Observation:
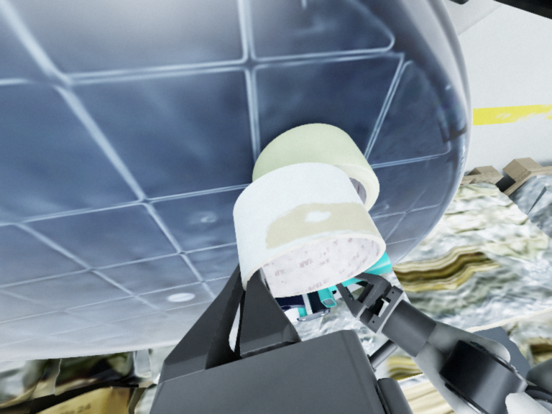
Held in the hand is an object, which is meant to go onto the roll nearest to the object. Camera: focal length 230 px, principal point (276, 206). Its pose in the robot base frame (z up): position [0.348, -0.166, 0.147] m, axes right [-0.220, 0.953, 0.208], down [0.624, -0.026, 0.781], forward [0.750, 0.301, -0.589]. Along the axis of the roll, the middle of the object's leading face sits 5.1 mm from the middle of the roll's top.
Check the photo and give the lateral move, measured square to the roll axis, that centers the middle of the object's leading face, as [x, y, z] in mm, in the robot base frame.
[12.1, 28.5, 0.0]
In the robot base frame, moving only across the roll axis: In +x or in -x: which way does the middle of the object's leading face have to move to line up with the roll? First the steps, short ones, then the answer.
Move right ≈ 18.3 mm, along [-0.51, 0.86, 0.00]
Move away from the camera ≈ 25.1 mm, along [0.86, 0.51, 0.00]
x: 18.3 × -0.51 + 25.1 × 0.86 = 12.3 mm
Answer: +x
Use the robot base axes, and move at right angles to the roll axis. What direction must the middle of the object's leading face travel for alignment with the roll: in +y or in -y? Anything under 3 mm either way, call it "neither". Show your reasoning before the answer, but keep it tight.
Move right ≈ 18.3 mm, along [-0.51, 0.86, 0.00]
Move away from the camera ≈ 25.1 mm, along [0.86, 0.51, 0.00]
y: 18.3 × 0.86 + 25.1 × 0.51 = 28.5 mm
Answer: +y
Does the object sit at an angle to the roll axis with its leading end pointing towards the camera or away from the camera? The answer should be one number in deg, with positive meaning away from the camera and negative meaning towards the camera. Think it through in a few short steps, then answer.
Leading end at (293, 207)
30 mm back along its center line: (305, 244)
If it were straight, that would be at (305, 244)
The difference has a component of 0.3 px away from the camera
At about 0.69 px/mm, that's 0.3 / 0.69 = 0.4 mm
Its tail end leans asin(0.4 / 30) = 1° that way, so its leading end points towards the camera
Answer: -1
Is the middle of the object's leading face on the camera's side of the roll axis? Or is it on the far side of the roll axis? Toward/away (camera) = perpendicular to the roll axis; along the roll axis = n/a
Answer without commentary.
camera's side
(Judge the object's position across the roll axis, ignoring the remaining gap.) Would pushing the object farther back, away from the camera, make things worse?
No
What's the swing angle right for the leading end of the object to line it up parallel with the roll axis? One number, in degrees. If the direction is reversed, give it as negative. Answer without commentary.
0
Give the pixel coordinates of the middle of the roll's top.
(320, 211)
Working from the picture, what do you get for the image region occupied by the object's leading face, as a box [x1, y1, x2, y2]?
[233, 162, 351, 238]
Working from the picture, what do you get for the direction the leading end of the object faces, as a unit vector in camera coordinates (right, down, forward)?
[-0.21, -0.79, 0.58]
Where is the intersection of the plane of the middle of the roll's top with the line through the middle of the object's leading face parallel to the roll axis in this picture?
(291, 202)
